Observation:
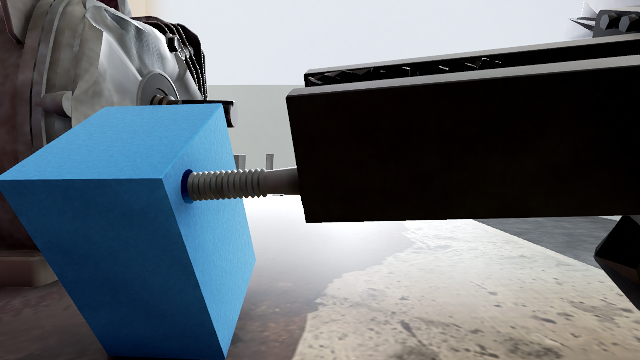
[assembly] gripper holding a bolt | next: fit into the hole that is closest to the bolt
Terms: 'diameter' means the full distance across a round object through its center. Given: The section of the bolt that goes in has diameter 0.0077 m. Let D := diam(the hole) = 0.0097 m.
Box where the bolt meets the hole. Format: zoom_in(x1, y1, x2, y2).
zoom_in(170, 110, 350, 290)
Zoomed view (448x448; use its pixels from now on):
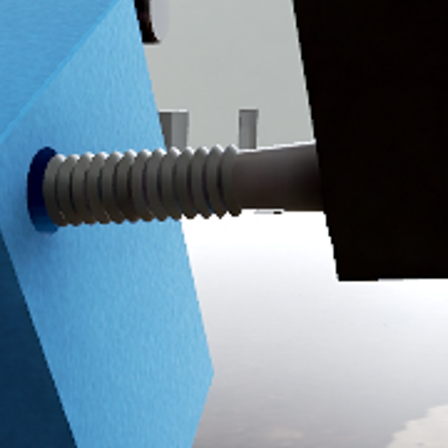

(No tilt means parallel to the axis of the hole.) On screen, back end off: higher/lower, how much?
Higher, 3°

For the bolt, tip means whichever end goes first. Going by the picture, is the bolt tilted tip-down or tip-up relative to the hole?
tip-down

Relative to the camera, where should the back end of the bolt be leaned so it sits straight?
Away from the camera

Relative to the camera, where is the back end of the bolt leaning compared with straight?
Toward the camera

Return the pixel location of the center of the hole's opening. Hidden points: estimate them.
[47, 191]

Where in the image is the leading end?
[61, 190]

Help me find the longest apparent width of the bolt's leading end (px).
72 px

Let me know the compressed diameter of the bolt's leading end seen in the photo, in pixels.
35 px

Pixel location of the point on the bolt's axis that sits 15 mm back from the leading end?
[195, 183]

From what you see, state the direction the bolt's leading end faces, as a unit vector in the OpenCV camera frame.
[-0.99, 0.06, 0.14]

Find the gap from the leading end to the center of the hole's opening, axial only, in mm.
1.8 mm

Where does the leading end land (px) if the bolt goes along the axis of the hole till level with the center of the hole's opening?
[45, 191]
